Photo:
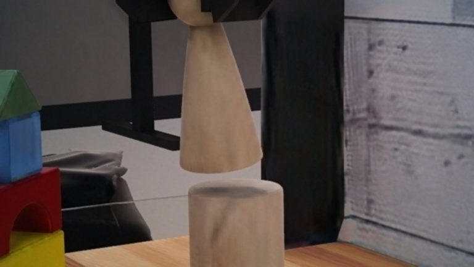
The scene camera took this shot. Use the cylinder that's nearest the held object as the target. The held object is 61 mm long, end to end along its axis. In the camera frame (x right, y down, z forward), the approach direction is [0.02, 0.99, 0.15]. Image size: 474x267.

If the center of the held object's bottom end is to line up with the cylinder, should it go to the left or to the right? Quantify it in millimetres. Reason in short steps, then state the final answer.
Leading end at (221, 159), cylinder at (235, 186)
Gap along the axis ≈ 9.5 mm
Pushed straight on, it lands at (222, 191)
Its miss has a component of 13.5 px to the left
Scale that way ≈ 3.33 px/mm
Offset = 13.5 / 3.33 = 4.1 mm
Answer: 4.1 mm right
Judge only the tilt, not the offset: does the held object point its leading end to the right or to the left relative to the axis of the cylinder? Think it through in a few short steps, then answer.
Leading end at (221, 159)
30 mm back along its center line: (209, 61)
If it were straight, that would be at (219, 58)
The difference has a component of 9.1 px to the left
At about 3.44 px/mm, that's 9.1 / 3.44 = 2.6 mm
Its tail end leans asin(2.6 / 30) = 5° that way, so its leading end points to the right
Answer: Right
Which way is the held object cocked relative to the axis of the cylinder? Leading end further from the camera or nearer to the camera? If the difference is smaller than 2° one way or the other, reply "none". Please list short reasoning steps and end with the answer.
If it were straight, the held object would be seen about 80° from end-on
It's seen about 72° from end-on
Its tail end leans 80 - 72 = 8° nearer to the camera, so its leading end points further from the camera
Answer: Further
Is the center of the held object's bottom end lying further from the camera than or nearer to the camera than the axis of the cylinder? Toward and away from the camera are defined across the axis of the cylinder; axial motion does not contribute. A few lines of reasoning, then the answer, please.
Leading end at (221, 159), cylinder at (235, 186)
Gap along the axis ≈ 9.5 mm
Pushed straight on, it lands at (222, 191)
Its miss has a component of 4.3 px nearer to the camera
Scale that way ≈ 0.64 px/mm
Offset = 4.3 / 0.64 = 6.7 mm
Answer: Nearer
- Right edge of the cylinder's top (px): (283, 185)
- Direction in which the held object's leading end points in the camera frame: [0.11, 0.95, 0.29]
